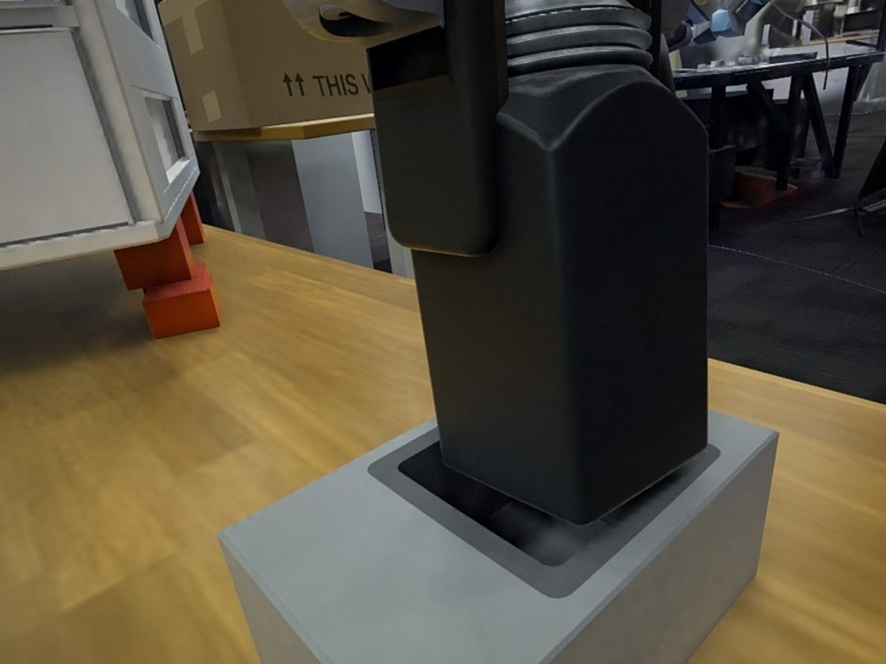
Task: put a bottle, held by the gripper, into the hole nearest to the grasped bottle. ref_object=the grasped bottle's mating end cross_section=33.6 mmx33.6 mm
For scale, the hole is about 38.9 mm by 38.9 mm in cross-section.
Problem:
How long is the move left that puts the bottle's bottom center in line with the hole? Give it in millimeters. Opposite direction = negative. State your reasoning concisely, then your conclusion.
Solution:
Bottom at [570, 456], hole at [538, 459]
Gap along the axis ≈ 3.5 mm
Pushed straight in, it lands at [571, 472]
Its miss has a component of 32.1 px right
Scale that way ≈ 5.65 px/mm
Offset = 32.1 / 5.65 = 5.7 mm
=> 5.7

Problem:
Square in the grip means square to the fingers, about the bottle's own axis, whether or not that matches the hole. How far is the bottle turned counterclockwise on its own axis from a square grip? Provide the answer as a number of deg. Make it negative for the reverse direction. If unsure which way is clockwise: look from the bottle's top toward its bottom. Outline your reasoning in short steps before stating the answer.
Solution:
Across its bottom, its midline runs from [505, 433] to [655, 486]
Square in the fingers, that would run from [503, 434] to [657, 484]
So it's rolled about 2° clockwise
=> -2

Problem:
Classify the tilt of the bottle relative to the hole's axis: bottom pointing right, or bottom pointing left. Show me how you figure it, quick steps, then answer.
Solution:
Bottom at [570, 456]
50 mm back along its center line: [546, 153]
If it were straight, that would be at [566, 153]
The difference has a component of 18.4 px left
At about 7.11 px/mm, that's 18.4 / 7.11 = 2.6 mm
Its top leans asin(2.6 / 50) = 3° that way, so its bottom points right
=> Right

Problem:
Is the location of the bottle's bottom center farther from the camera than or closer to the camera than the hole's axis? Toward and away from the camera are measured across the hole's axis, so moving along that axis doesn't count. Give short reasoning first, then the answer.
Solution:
Bottom at [570, 456], hole at [538, 459]
Gap along the axis ≈ 3.5 mm
Pushed straight in, it lands at [571, 472]
Its miss has a component of 13.3 px closer to the camera
Scale that way ≈ 3.3 px/mm
Offset = 13.3 / 3.3 = 4.0 mm
=> Closer

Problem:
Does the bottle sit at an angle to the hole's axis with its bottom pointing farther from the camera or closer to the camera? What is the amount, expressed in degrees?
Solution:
9° closer

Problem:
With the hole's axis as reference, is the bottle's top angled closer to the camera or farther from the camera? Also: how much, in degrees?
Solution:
9° farther

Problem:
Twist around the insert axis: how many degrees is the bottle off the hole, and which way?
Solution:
3°, clockwise

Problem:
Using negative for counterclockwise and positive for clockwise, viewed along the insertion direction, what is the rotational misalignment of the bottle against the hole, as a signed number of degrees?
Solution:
+3°
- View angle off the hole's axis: 55°
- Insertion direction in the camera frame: [0.10, 0.90, 0.42]
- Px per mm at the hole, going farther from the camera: 3.2
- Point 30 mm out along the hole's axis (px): [531, 305]
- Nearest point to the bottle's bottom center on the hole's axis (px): [538, 443]
